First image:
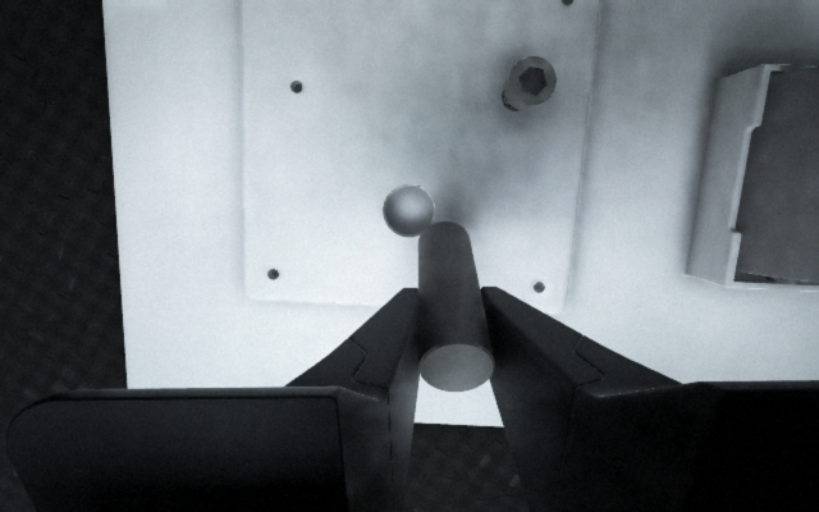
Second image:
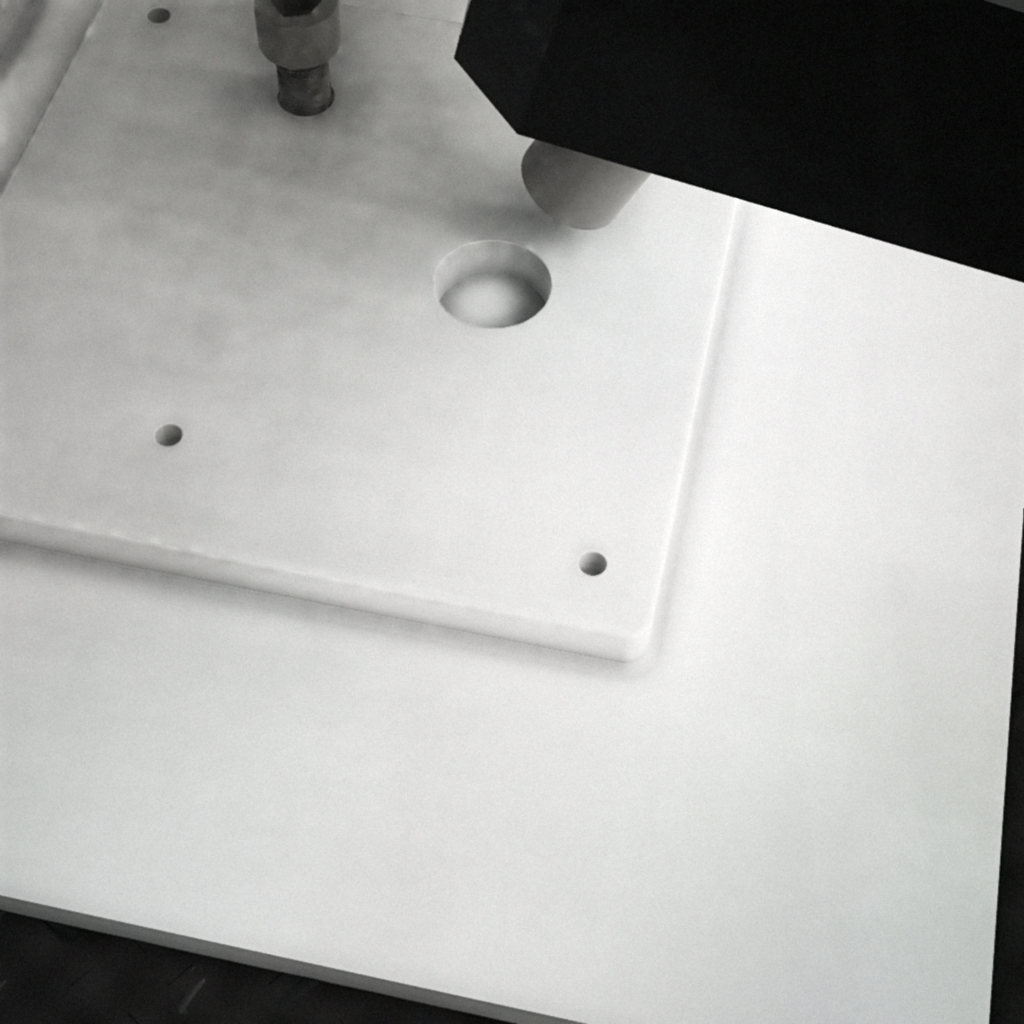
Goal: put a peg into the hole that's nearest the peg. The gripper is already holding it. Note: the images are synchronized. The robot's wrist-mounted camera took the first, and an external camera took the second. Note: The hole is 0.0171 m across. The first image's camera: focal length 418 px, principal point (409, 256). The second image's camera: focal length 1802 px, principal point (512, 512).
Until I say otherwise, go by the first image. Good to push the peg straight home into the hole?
Not yet. Swing the peg's tail end 25° up in the image, pivoting on its leading end. Shift the peg 10.8 mm left and 9.4 mm up in the image. Then guide it straight in.
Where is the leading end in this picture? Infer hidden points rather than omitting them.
(444, 243)
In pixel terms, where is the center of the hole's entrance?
(409, 210)
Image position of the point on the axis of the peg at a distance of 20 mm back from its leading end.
(448, 283)
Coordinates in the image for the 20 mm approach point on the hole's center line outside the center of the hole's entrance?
(408, 214)
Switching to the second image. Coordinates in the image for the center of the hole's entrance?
(492, 282)
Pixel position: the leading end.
(569, 186)
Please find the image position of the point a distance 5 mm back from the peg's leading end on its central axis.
(585, 165)
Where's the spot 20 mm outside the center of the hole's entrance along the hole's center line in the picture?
(493, 185)
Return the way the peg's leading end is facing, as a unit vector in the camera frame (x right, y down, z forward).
[-0.43, 0.45, 0.78]
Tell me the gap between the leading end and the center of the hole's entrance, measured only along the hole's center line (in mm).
10.9
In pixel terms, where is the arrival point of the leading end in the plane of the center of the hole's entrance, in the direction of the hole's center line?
(566, 238)
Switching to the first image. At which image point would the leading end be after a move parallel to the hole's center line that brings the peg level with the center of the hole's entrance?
(441, 239)
